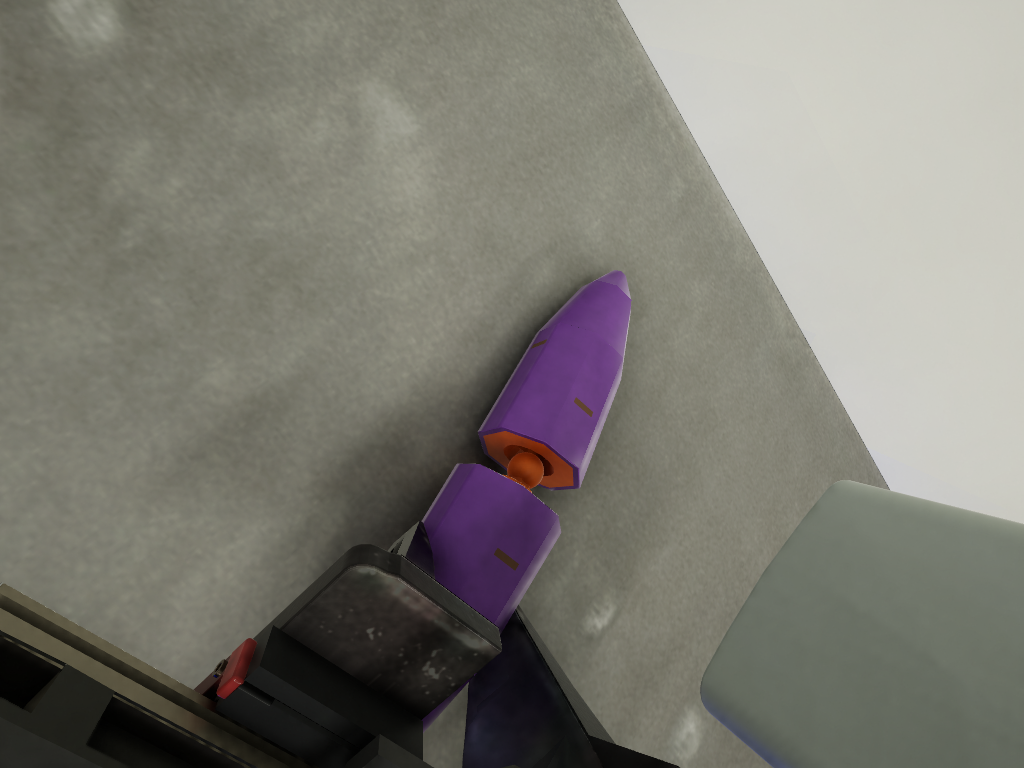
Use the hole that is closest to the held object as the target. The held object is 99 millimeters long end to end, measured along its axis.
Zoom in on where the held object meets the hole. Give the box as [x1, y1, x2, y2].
[400, 410, 580, 590]
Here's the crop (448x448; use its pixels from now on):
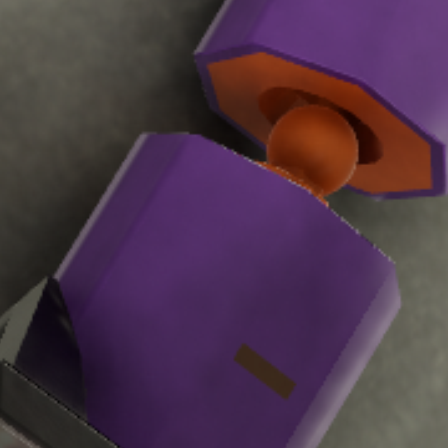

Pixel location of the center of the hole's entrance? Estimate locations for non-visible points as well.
[320, 125]

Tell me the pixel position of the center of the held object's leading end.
[334, 114]

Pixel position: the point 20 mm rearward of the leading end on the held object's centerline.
[250, 253]

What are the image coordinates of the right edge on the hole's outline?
[380, 155]

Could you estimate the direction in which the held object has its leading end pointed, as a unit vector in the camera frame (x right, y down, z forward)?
[0.51, -0.77, 0.40]

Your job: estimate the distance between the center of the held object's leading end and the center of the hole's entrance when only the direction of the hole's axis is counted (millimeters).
0.6 mm

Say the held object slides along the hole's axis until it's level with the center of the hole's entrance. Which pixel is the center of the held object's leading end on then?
[336, 110]

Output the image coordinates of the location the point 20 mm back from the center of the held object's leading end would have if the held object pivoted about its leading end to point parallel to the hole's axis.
[264, 258]

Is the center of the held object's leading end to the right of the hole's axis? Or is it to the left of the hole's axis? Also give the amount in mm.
right, 1.0 mm

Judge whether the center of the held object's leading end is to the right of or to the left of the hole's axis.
right

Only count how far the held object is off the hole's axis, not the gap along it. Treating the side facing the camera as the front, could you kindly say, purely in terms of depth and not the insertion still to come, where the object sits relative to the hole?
In front of it

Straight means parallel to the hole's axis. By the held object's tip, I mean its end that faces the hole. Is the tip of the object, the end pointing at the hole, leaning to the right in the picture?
Yes

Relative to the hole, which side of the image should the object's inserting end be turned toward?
Left

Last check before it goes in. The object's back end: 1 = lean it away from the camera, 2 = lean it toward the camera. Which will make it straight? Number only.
2

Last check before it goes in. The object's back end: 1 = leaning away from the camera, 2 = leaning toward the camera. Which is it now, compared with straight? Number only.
1

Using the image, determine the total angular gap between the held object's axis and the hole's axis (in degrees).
6 deg
